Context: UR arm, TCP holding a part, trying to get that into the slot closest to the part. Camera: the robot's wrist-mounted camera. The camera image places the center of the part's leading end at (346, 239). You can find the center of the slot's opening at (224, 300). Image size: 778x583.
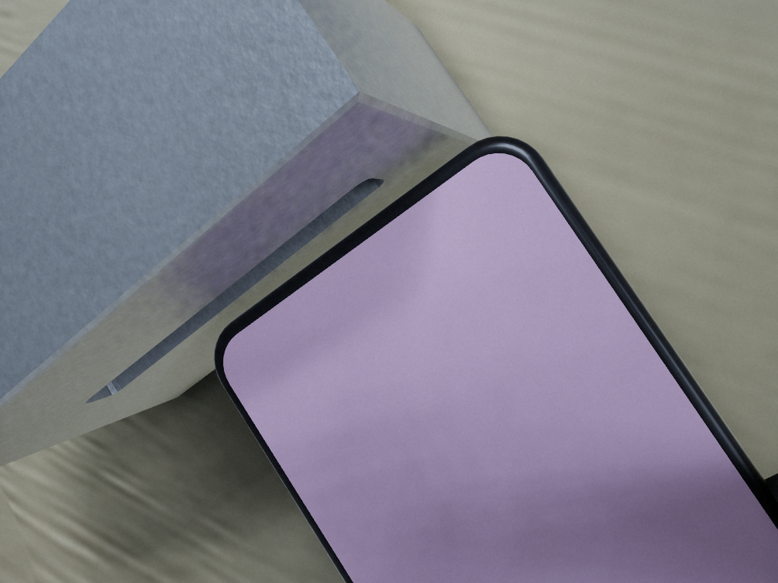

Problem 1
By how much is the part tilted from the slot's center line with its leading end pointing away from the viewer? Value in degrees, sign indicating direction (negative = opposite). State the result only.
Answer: -1
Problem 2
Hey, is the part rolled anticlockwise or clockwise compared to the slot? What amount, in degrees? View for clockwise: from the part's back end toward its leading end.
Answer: 3 degrees clockwise
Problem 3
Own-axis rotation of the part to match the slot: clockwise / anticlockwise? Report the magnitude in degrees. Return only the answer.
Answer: 3 degrees anticlockwise
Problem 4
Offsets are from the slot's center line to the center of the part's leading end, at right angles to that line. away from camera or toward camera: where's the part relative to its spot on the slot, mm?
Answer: toward camera, 4.6 mm
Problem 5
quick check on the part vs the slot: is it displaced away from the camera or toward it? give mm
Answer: toward the camera, 4.6 mm
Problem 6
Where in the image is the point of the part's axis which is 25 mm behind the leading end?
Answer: (420, 352)
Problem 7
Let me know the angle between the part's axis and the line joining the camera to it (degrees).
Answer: 79
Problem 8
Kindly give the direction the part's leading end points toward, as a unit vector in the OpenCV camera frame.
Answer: [-0.54, -0.83, 0.08]
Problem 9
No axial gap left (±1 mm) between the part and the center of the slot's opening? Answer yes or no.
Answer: no
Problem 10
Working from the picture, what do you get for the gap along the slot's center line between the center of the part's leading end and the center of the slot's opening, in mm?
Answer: 3.5
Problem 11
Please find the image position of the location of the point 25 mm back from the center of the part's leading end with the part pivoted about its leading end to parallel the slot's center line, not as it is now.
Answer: (421, 352)
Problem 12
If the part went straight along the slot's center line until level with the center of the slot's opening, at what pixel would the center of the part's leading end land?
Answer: (336, 223)
